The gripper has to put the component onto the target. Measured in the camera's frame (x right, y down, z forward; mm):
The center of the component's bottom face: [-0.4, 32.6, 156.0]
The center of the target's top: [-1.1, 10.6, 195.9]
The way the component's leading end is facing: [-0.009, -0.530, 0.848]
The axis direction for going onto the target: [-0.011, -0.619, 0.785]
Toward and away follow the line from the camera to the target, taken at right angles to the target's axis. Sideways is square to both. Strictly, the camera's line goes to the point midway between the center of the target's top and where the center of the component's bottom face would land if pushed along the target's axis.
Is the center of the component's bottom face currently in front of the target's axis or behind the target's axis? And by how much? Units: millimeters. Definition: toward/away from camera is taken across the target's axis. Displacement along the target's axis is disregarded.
in front, 7.4 mm
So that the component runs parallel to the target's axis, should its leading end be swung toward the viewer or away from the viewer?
toward
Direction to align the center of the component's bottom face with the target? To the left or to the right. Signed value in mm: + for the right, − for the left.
-0.2
